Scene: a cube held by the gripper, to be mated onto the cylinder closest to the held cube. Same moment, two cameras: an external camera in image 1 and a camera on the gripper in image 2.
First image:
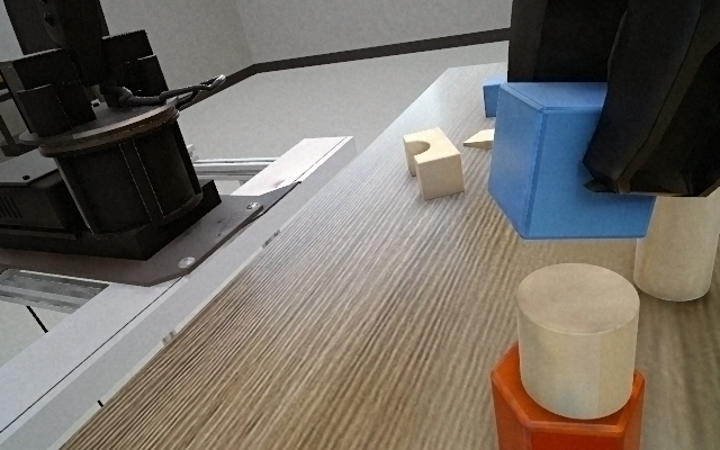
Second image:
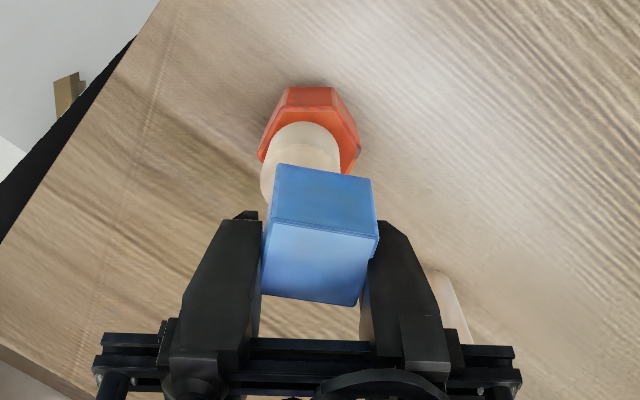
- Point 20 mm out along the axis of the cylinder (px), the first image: [574, 226]
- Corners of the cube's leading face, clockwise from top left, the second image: [276, 160], [372, 177], [350, 246], [263, 232]
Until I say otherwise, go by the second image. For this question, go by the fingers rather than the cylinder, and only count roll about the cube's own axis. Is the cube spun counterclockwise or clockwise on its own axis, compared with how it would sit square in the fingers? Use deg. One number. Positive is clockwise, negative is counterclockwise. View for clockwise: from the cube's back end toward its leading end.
+9
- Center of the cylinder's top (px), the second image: [300, 183]
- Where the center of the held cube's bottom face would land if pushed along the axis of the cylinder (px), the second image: [316, 181]
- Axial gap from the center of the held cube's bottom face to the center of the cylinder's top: 21.2 mm
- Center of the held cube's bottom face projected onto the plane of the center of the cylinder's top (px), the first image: [560, 283]
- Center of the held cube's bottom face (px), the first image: [558, 213]
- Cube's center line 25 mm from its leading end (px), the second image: [315, 258]
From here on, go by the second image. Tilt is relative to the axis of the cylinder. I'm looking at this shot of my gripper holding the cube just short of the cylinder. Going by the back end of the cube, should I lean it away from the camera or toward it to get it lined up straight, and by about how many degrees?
Toward the camera, 12°
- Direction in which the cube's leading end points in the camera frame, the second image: [0.00, -0.58, 0.81]
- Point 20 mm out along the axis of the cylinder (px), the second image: [298, 205]
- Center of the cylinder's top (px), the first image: [574, 294]
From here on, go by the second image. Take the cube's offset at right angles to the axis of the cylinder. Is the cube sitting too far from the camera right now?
No
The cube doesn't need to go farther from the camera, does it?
Yes, it does.
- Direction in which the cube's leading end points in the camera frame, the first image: [0.00, 0.90, 0.43]
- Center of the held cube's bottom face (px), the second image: [315, 205]
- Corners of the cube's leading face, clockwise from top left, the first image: [485, 191], [587, 190], [648, 239], [520, 241]
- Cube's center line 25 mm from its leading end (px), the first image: [577, 110]
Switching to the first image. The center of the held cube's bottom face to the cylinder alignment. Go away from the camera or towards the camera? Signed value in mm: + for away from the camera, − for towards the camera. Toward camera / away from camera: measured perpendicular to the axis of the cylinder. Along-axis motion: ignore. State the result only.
-4.5
